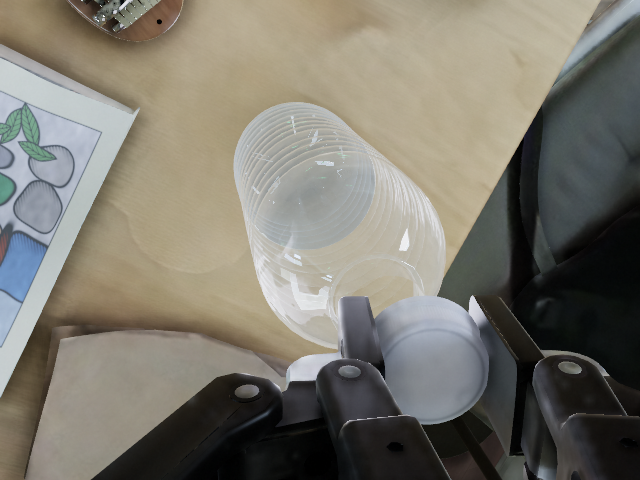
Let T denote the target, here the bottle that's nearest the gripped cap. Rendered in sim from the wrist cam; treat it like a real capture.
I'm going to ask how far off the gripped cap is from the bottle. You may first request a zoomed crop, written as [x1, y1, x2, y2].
[280, 180, 520, 420]
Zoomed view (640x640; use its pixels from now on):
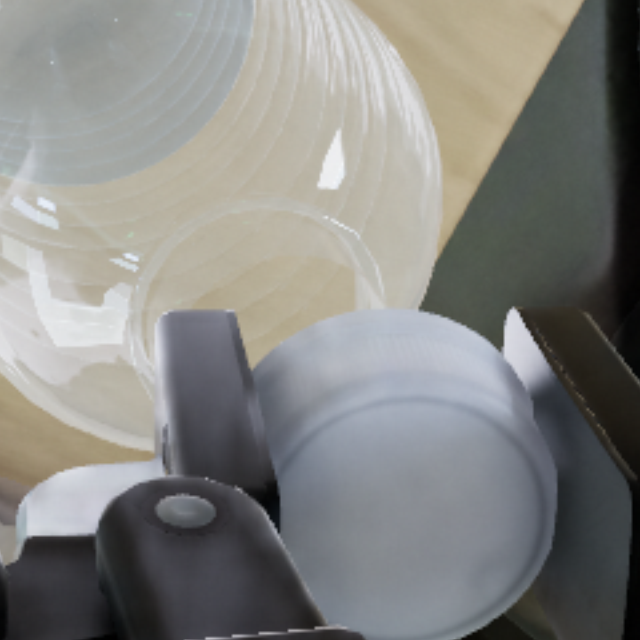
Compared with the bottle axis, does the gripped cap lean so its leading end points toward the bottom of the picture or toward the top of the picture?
Up
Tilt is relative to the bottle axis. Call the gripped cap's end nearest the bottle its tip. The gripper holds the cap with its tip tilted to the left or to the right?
The tip is tilted to the right.
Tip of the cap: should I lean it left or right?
Left.
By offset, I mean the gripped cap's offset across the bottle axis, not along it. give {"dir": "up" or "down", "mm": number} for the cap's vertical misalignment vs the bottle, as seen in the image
{"dir": "up", "mm": 0.6}
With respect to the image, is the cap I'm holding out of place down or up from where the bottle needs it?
up
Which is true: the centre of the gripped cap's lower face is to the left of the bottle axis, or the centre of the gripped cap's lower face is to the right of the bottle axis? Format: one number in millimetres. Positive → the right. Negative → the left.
3.3
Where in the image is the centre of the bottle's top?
(260, 326)
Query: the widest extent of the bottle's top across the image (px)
266 px
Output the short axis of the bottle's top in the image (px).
235 px
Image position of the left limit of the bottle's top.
(128, 335)
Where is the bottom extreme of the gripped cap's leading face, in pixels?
(368, 586)
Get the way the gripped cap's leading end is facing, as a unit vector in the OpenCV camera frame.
[-0.03, -0.36, 0.93]
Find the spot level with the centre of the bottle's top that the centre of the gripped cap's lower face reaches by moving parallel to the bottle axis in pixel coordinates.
(291, 318)
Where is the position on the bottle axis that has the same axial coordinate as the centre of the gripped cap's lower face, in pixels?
(340, 460)
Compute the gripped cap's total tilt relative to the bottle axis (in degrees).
7.9°
